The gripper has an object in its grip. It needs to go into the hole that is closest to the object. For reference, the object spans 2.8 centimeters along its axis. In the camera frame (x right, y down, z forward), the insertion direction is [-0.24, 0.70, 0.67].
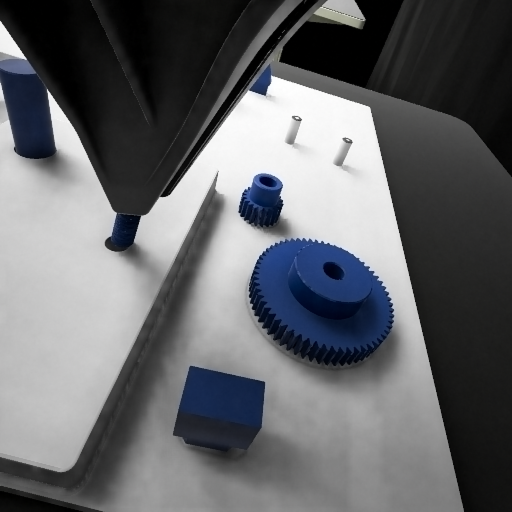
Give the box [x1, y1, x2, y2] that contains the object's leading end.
[110, 231, 133, 248]

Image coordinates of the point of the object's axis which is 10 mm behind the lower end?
[127, 222]

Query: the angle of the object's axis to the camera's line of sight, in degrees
41.8

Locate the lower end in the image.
[122, 239]

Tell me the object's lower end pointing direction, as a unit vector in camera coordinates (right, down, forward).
[-0.42, 0.62, 0.67]

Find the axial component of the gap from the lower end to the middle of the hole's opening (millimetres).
2

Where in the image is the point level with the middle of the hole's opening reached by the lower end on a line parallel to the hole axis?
[122, 243]

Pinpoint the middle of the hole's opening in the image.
[117, 243]

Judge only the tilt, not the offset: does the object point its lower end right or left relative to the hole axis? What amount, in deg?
9.6° left

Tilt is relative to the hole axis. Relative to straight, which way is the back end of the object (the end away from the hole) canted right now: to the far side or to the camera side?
Camera side

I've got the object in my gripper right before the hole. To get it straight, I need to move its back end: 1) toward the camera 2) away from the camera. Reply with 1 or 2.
2

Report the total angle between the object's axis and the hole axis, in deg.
11.5
